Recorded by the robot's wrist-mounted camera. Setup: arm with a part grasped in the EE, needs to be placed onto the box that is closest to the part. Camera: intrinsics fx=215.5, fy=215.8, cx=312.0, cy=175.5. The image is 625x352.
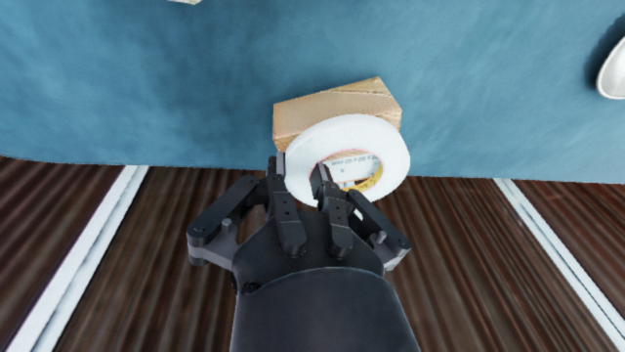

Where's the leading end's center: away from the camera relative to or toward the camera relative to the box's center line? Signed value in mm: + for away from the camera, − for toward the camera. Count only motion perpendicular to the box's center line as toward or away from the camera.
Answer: 6.2
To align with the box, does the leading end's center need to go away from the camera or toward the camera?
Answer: toward
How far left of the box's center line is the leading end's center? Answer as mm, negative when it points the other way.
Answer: -1.4
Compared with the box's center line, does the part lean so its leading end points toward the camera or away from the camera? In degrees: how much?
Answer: 1.6° toward
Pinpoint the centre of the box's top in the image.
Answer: [340, 158]
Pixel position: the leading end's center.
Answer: [343, 167]
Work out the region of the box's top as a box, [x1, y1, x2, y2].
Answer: [270, 109, 403, 192]
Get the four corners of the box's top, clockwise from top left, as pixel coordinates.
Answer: [270, 138], [403, 109], [395, 174], [297, 192]
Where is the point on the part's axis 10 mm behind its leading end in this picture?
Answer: [344, 174]
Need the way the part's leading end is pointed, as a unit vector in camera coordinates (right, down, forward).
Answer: [-0.04, -0.79, 0.61]
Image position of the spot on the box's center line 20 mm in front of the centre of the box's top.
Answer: [343, 173]
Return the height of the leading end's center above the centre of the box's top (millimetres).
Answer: 6.4
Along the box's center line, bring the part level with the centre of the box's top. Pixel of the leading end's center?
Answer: [342, 162]
